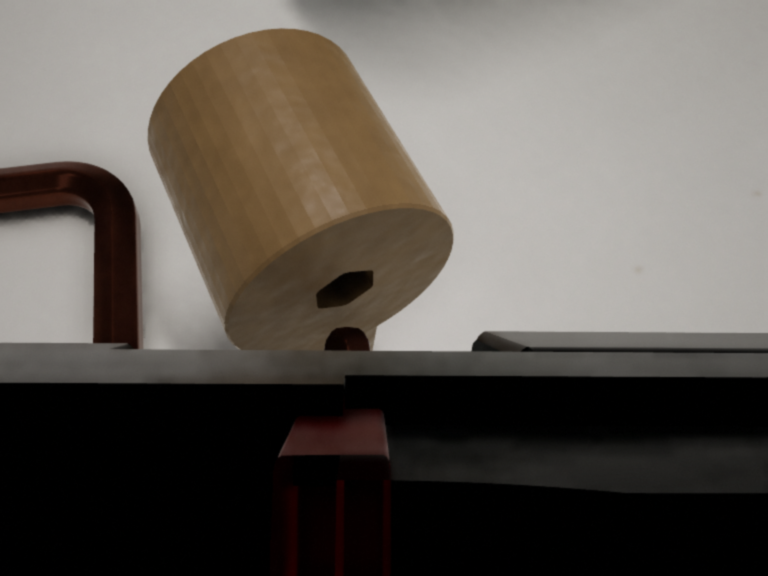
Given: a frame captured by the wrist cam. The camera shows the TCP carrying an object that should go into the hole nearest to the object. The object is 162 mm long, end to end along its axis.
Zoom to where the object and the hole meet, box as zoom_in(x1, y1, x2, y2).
zoom_in(250, 220, 390, 360)
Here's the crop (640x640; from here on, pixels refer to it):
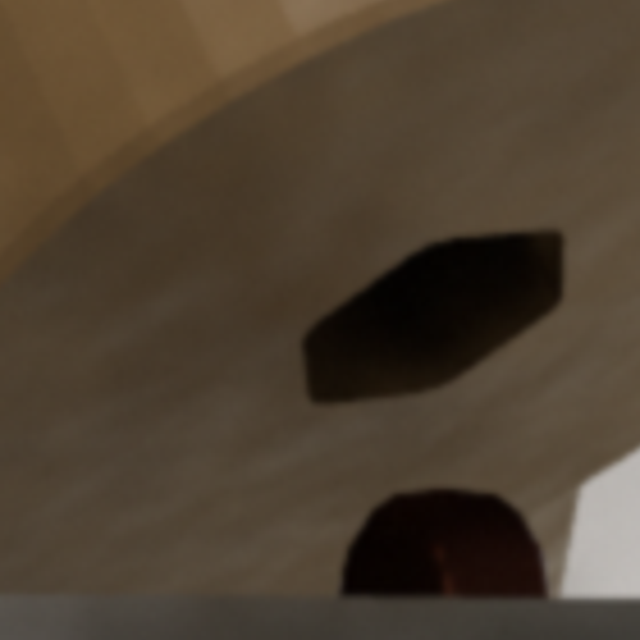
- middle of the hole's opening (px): (435,318)
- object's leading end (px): (447,500)
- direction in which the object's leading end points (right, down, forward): [0.01, -0.96, 0.26]
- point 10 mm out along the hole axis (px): (549,538)
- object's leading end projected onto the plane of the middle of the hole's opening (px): (389,384)

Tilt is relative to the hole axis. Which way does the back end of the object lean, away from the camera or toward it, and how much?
Away from the camera, 10 degrees.

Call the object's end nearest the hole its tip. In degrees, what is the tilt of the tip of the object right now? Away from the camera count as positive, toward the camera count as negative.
-10°

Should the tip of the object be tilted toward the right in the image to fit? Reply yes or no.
no

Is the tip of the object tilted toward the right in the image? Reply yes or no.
yes

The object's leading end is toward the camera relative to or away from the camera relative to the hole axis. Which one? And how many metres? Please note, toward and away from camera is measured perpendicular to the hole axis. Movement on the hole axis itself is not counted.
away, 0.0033 m

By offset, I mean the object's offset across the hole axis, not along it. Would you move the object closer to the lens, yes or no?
Yes
